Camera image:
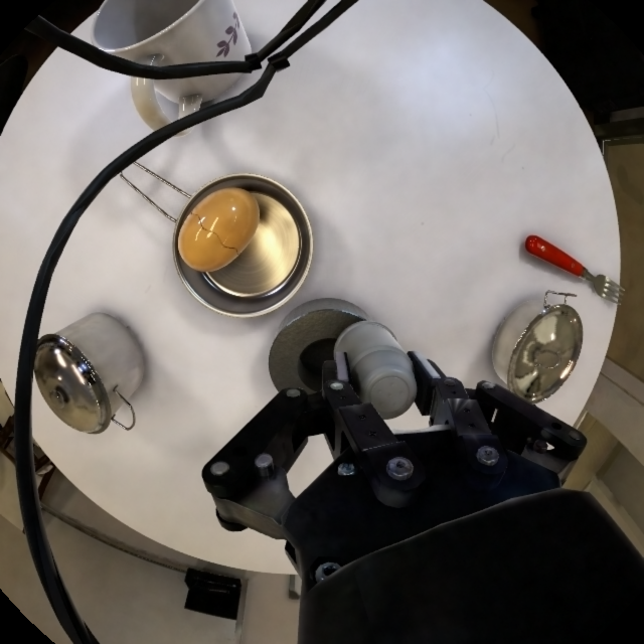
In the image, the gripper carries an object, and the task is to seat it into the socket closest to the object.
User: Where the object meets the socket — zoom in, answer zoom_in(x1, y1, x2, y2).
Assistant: zoom_in(200, 230, 440, 470)
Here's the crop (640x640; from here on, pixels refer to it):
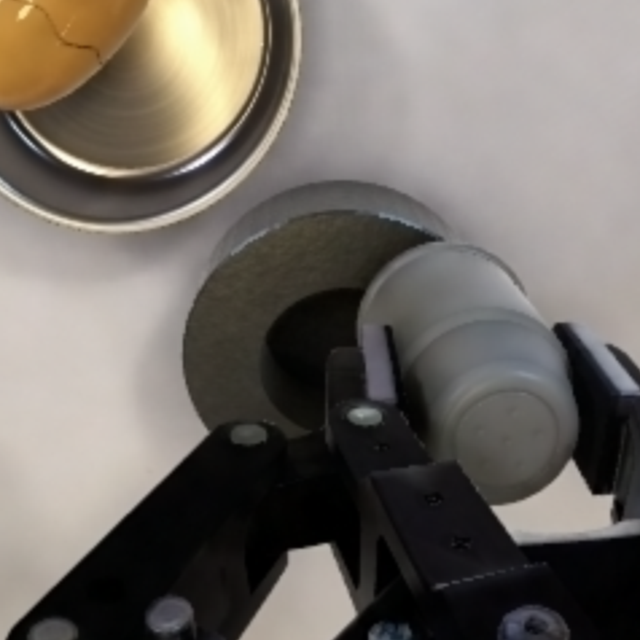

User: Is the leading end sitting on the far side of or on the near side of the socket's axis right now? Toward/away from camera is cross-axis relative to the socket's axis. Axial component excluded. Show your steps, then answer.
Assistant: Leading end at (443,325), socket at (344,366)
Gap along the axis ≈ 5.6 mm
Pushed straight in, it lands at (440,316)
Its miss has a component of 26.3 px to the near side
Scale that way ≈ 3.25 px/mm
Offset = 26.3 / 3.25 = 8.1 mm
Answer: near side

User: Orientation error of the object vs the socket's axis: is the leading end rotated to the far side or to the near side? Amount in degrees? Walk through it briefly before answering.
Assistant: Leading end at (443,325)
50 mm back along its center line: (481,396)
If it were straight, that would be at (482,431)
The difference has a component of 32.4 px to the near side
At about 4.02 px/mm, that's 32.4 / 4.02 = 8.1 mm
Its rear end leans asin(8.1 / 50) = 9° that way, so its leading end points to the far side
Answer: far side, 9°

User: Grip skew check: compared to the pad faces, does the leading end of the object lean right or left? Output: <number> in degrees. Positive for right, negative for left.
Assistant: 0
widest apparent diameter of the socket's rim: 170 px
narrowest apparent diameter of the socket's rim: 147 px
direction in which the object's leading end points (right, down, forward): [-0.01, -0.18, 0.98]
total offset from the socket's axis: 29.6 mm
